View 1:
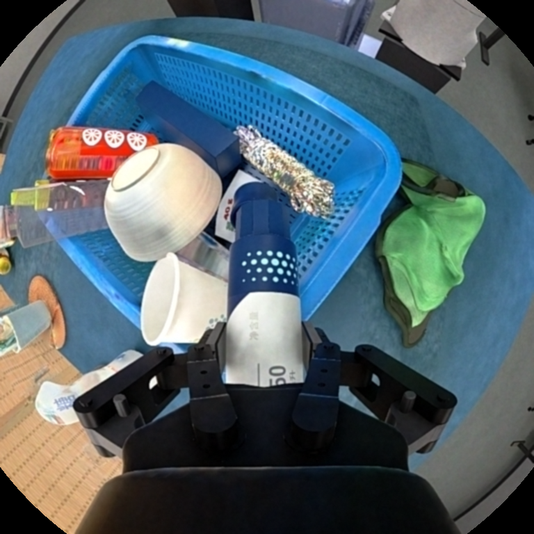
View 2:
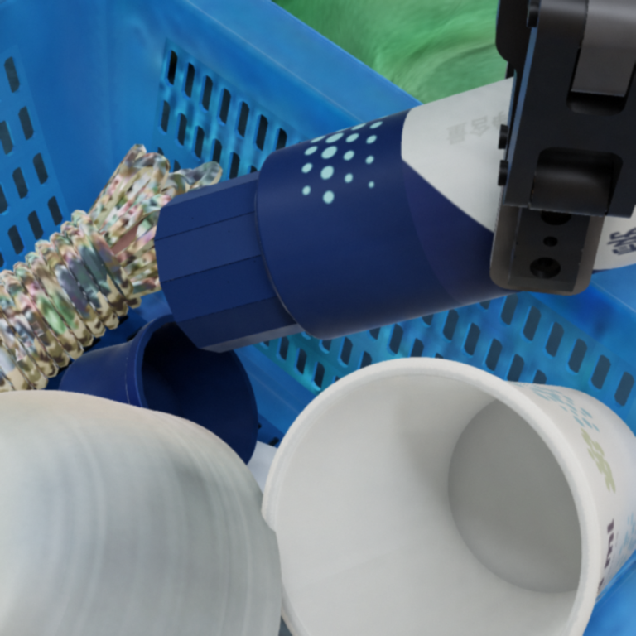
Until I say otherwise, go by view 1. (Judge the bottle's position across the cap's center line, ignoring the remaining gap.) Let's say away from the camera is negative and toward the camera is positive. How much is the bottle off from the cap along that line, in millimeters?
+30 mm

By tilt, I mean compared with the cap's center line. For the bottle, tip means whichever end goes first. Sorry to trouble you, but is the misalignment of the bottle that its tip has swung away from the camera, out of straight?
No

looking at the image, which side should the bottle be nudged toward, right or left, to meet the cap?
left

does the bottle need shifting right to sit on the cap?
no

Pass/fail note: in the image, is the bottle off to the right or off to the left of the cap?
Off to the right

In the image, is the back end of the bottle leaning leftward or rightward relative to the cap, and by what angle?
Rightward, 2°

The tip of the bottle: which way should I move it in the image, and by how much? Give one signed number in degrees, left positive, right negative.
-2°

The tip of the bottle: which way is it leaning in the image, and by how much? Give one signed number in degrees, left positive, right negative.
2°
